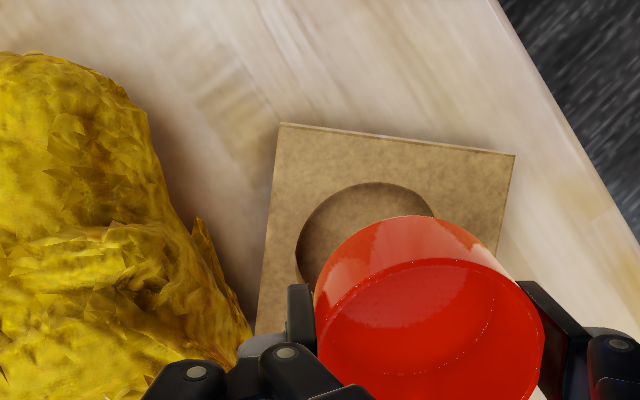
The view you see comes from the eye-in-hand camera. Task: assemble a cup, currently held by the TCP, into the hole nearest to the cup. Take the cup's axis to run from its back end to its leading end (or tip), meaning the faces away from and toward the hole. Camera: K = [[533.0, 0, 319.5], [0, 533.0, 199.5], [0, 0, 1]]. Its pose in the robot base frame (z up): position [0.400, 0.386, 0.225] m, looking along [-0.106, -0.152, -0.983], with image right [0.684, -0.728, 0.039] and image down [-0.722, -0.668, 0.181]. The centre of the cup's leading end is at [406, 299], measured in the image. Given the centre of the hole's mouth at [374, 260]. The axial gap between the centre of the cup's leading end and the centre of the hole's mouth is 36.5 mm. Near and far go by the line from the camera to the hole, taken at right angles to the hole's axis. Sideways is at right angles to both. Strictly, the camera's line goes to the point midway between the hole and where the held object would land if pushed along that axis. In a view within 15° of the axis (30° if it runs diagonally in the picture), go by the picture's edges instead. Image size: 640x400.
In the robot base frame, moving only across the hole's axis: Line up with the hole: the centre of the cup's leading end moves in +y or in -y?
+y

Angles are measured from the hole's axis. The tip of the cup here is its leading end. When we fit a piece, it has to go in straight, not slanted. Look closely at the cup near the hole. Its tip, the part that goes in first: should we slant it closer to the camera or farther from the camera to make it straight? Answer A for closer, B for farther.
B

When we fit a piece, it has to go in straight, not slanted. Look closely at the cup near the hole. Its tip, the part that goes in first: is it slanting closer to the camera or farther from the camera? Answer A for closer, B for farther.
A

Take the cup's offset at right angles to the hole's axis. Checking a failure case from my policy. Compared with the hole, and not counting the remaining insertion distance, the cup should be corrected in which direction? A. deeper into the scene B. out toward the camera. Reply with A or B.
B

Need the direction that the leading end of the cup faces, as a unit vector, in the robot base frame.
[0.13, 0.11, -0.99]

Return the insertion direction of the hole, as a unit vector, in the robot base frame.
[0.00, 0.00, -1.00]

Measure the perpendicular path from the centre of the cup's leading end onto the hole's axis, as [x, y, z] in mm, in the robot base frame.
[-2.2, 5.2, 0.0]

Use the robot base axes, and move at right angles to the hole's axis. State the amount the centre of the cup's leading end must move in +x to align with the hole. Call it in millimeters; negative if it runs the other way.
-2

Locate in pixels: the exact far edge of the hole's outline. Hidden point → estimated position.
[408, 327]

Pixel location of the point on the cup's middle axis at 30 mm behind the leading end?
[426, 357]

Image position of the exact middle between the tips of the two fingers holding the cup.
[407, 304]

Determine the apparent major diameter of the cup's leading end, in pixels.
185 px

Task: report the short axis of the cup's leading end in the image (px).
159 px

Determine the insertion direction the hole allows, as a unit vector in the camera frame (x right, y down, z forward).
[-0.04, -0.18, 0.98]

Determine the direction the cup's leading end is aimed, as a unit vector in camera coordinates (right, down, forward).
[-0.03, -0.35, 0.94]

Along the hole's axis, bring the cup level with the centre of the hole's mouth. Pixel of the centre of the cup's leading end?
[387, 265]

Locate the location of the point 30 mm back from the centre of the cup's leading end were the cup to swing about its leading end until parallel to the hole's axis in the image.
[428, 340]

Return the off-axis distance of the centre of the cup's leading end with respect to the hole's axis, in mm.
6 mm
